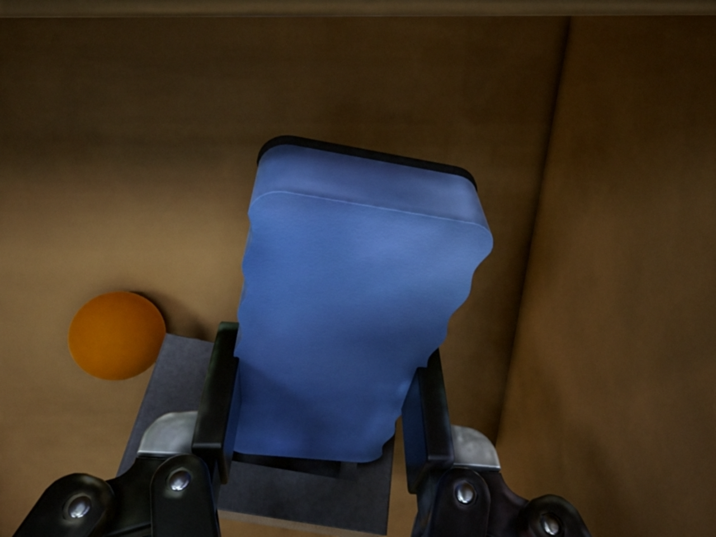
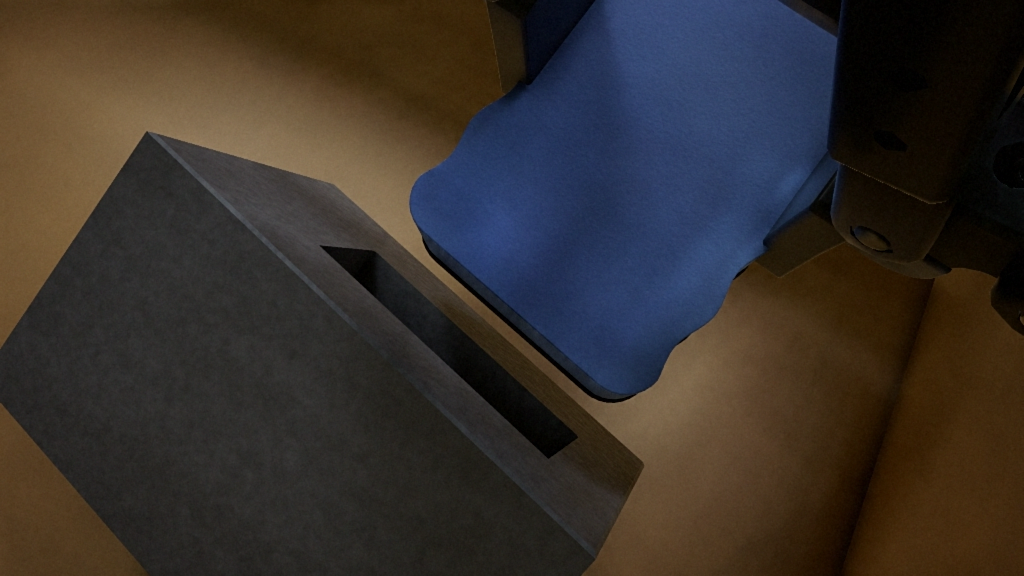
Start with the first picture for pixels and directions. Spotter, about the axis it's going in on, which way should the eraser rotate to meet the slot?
Clockwise
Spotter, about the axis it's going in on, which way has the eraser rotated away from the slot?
Counterclockwise
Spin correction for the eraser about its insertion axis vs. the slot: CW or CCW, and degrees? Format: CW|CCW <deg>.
CW 5.2
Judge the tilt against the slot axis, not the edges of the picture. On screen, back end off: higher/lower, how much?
Higher, 17.1°
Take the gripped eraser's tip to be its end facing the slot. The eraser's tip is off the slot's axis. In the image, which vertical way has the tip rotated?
Down
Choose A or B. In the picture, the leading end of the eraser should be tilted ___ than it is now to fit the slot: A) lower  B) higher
B
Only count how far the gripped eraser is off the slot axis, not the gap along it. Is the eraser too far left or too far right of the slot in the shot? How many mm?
Right, 5 mm
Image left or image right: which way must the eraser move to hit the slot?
Image left
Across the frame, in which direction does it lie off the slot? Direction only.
right
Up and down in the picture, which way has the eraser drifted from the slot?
Up
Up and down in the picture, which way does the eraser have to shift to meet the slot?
Down
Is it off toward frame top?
Yes
